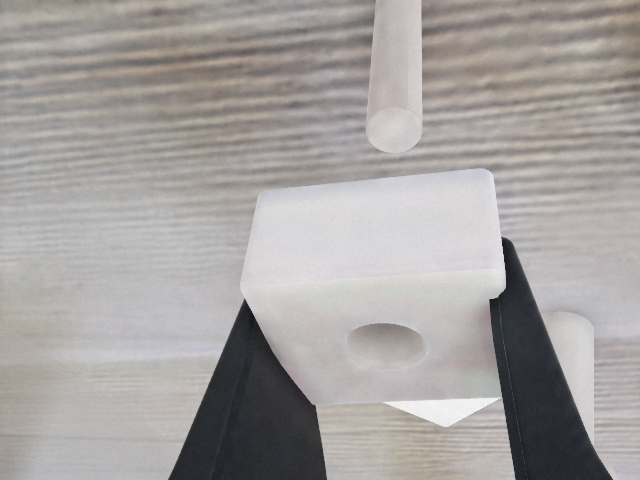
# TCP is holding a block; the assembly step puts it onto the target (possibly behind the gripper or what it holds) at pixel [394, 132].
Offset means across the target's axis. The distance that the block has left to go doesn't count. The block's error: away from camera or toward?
Away from the camera.

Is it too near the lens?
No

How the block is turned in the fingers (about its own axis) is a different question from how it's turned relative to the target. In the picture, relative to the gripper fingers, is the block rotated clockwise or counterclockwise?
It's rotated clockwise.

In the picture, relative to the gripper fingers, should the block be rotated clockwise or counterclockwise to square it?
It should be rotated counterclockwise.
